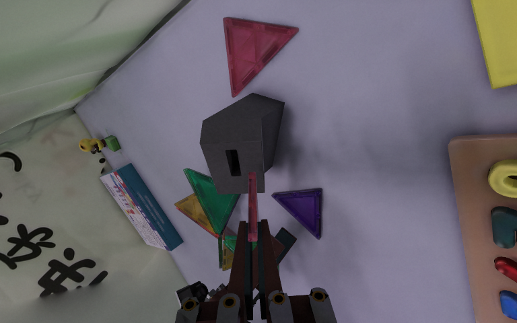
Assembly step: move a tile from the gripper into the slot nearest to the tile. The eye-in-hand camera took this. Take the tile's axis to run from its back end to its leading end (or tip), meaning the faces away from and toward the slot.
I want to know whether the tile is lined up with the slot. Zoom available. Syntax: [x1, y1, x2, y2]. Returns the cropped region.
[170, 130, 320, 280]
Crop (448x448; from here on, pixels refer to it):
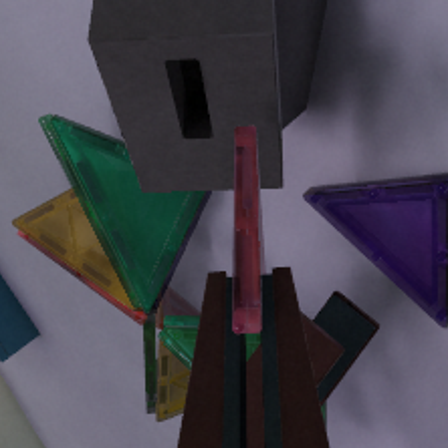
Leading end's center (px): (245, 126)
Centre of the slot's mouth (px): (190, 101)
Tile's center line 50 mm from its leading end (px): (254, 312)
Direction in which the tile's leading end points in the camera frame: [-0.05, -0.97, 0.22]
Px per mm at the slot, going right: 3.5
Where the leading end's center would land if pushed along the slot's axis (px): (245, 97)

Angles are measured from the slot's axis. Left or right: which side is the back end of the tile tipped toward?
Right

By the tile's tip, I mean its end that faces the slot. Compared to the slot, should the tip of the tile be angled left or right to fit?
Right.

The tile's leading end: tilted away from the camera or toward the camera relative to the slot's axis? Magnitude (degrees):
Toward, 22 degrees

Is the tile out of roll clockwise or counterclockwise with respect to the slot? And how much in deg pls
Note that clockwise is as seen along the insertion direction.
Clockwise, 1 degree
